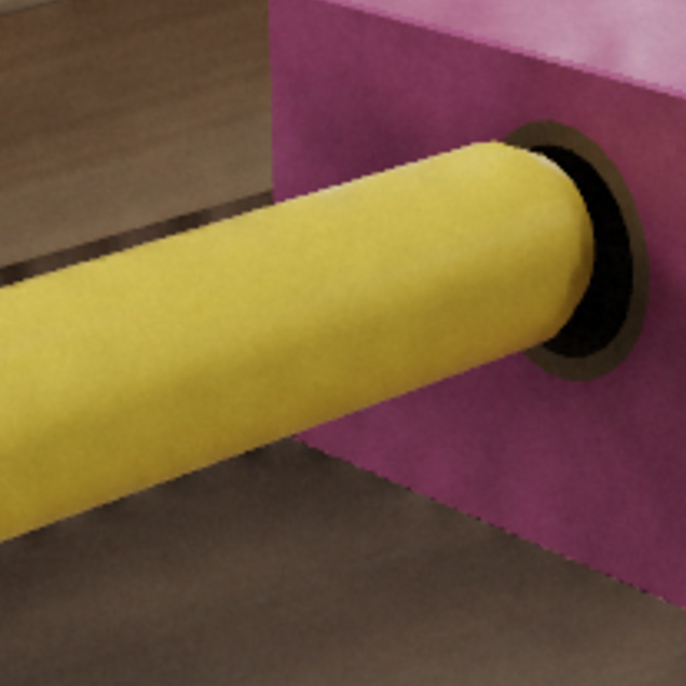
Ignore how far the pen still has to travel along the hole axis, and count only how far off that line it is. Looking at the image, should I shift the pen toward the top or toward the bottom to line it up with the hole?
Shift it toward the bottom of the image.

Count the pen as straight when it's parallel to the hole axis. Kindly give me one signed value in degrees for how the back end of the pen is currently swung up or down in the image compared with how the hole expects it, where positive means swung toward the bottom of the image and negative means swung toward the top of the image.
+5°
